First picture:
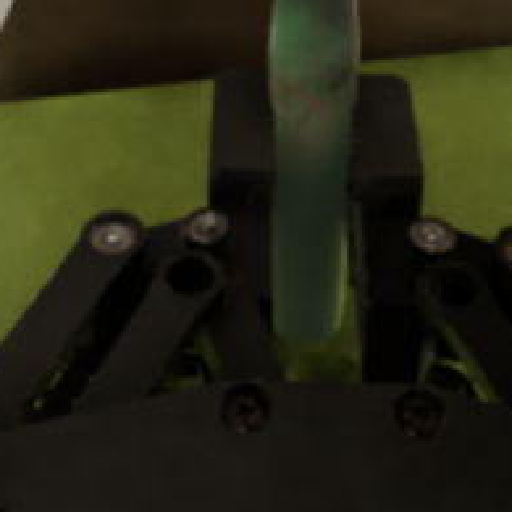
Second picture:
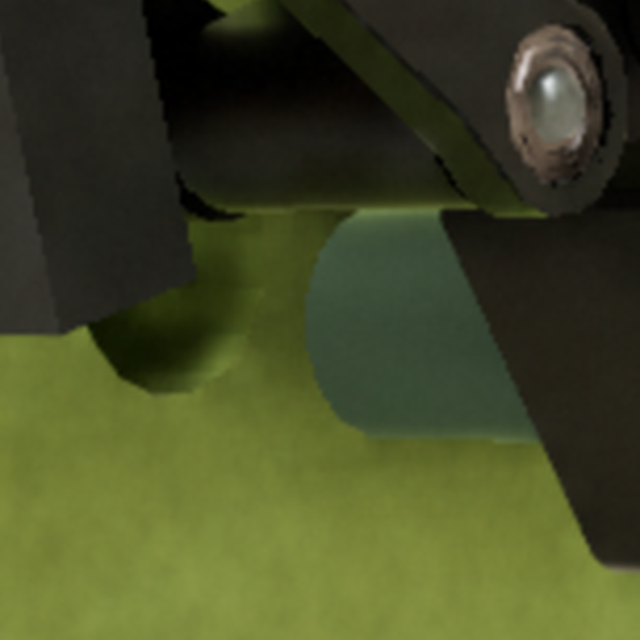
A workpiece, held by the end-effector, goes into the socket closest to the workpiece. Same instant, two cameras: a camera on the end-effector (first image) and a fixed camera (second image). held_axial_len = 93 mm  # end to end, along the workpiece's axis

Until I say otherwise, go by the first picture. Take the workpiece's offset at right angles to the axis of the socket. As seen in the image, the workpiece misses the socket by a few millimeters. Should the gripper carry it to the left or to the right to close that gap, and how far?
To the right, 3 mm
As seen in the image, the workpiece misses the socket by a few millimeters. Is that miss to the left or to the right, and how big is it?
To the left, 3 mm
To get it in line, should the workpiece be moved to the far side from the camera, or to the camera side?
To the camera side, 5 mm.
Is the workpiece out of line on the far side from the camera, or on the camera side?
On the far side from the camera, 5 mm.
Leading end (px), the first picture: (304, 319)
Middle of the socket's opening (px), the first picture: (326, 387)
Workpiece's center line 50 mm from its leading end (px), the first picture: (315, 13)
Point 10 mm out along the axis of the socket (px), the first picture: (328, 331)
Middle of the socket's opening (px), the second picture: (172, 260)
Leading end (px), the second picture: (366, 321)
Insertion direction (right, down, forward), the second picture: [-0.76, 0.07, 0.64]
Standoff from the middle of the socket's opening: 6 mm
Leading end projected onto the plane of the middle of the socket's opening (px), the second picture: (257, 321)
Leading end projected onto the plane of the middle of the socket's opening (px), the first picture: (303, 353)
